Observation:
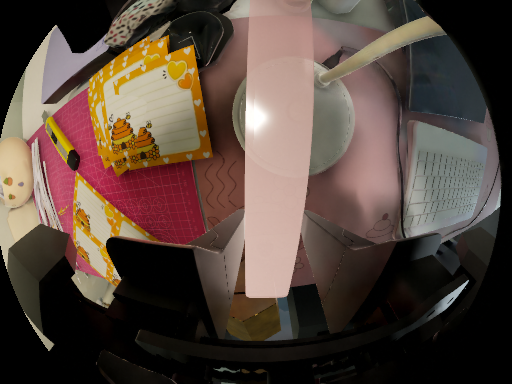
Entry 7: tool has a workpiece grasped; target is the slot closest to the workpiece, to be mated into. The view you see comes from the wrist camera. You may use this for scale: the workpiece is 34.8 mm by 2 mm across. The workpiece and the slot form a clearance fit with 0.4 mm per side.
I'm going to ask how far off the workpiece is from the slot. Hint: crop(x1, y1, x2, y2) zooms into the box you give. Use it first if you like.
crop(150, 160, 350, 360)
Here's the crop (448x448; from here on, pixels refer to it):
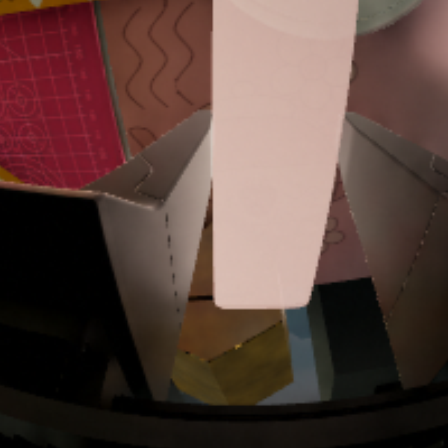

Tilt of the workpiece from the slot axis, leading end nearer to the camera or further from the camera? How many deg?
4 degrees further

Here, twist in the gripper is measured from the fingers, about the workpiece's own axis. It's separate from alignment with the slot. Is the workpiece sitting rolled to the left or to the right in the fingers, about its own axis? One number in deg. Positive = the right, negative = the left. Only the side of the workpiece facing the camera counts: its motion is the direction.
1

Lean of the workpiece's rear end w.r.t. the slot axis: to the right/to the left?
Right

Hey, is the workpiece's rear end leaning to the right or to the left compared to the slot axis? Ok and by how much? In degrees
11 degrees right

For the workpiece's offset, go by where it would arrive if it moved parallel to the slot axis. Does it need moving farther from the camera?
Yes.

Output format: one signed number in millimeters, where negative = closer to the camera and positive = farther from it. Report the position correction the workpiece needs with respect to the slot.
14.0

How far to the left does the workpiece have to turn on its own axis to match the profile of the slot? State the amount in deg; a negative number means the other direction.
1

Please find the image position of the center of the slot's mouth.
(211, 297)

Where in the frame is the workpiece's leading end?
(261, 306)

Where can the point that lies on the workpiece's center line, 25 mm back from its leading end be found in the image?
(266, 263)

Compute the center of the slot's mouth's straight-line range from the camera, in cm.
16.9 cm

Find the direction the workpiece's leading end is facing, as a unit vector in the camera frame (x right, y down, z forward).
[-0.02, 0.94, 0.35]

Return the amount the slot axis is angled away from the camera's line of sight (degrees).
41

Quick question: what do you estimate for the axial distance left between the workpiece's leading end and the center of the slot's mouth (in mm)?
3.0

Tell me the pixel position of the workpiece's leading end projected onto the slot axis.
(210, 292)

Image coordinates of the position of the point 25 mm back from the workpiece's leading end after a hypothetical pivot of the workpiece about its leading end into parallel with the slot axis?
(251, 263)

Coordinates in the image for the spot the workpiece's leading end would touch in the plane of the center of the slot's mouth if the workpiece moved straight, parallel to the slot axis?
(262, 311)
